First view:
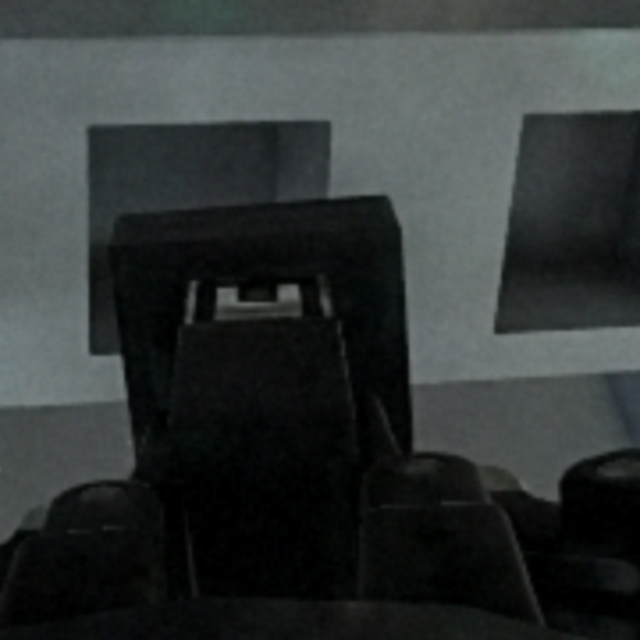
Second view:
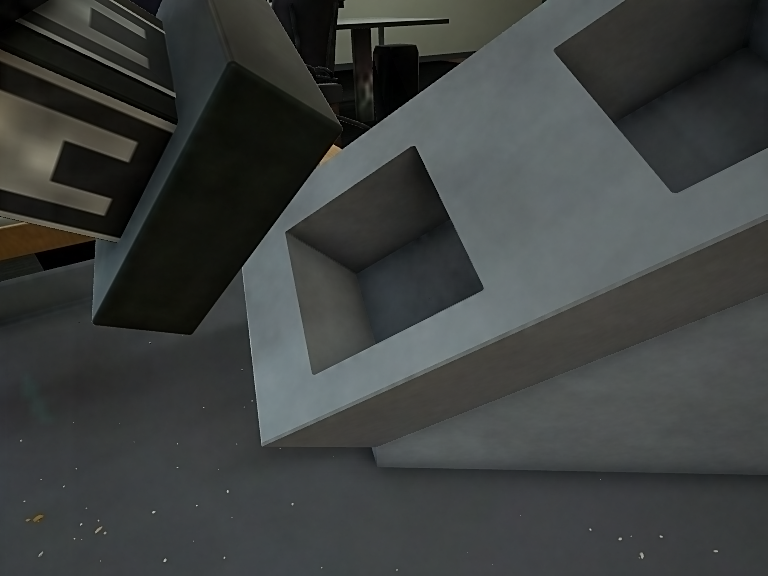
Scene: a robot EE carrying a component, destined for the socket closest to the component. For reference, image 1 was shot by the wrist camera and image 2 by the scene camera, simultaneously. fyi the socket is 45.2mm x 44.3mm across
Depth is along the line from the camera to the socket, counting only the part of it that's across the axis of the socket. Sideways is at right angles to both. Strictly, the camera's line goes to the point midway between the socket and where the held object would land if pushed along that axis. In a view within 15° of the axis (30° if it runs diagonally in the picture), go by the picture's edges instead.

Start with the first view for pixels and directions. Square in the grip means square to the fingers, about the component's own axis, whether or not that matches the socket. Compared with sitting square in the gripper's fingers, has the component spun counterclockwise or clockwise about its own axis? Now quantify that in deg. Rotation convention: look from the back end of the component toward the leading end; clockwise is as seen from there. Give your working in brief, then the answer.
Across its leading end, its midline runs from (130, 337) to (402, 319)
Square in the fingers, that would run from (130, 340) to (402, 316)
So it's rolled about 1° clockwise
=> Clockwise, 1 degree

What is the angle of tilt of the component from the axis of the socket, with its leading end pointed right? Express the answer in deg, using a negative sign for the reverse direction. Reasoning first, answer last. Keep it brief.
Leading end at (264, 328)
50 mm back along its center line: (265, 502)
If it were straight, that would be at (366, 499)
The difference has a component of 87.8 px left
At about 8.33 px/mm, that's 87.8 / 8.33 = 10.5 mm
Its back end leans asin(10.5 / 50) = 12° that way, so its leading end points right
=> 12

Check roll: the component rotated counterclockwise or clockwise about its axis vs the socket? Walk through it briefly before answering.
Across its leading end, its midline runs from (130, 337) to (402, 319)
Matched to the socket, that would run from (129, 321) to (401, 335)
So it's rolled about 7° counterclockwise
=> Counterclockwise
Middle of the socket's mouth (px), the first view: (209, 240)
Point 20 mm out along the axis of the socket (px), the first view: (234, 281)
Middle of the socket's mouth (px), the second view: (366, 255)
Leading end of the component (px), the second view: (234, 162)
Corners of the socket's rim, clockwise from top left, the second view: (284, 232), (417, 141), (483, 290), (311, 376)
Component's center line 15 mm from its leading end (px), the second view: (133, 120)
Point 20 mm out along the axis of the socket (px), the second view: (312, 218)
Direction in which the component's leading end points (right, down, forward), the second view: [0.69, 0.18, 0.70]
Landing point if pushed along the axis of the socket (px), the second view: (366, 253)
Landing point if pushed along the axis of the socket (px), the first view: (211, 238)
